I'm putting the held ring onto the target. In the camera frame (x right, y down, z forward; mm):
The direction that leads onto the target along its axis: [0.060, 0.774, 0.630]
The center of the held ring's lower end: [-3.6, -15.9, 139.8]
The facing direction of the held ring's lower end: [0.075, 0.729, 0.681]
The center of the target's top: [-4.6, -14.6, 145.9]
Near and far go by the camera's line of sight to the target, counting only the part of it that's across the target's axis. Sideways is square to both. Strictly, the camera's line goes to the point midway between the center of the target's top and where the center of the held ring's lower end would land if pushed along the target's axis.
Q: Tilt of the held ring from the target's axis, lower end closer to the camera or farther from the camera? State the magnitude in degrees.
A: farther, 4°
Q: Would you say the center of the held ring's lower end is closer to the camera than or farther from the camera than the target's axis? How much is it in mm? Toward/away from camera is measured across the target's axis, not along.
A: closer, 4.0 mm
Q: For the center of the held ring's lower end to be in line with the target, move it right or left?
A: left
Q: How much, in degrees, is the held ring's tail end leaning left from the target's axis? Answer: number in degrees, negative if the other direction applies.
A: 1
